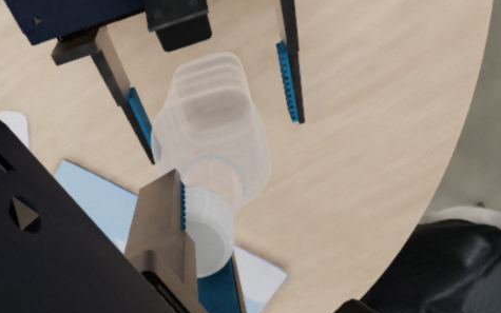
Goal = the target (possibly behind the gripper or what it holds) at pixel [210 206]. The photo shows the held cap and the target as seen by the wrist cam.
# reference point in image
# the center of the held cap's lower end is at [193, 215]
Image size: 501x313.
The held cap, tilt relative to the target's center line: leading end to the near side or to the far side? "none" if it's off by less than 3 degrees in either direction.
near side
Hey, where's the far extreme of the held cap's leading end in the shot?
[192, 245]
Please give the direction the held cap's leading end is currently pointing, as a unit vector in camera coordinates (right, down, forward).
[0.05, -0.55, 0.83]
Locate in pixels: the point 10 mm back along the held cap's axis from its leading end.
[191, 230]
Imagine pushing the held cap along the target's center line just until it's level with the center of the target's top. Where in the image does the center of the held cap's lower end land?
[193, 210]
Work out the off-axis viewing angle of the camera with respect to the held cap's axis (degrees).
35.0
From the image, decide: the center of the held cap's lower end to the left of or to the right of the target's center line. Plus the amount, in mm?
7 mm left
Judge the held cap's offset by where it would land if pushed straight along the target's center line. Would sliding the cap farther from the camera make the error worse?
Yes
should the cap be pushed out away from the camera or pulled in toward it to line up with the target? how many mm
pulled in toward the camera, 3 mm
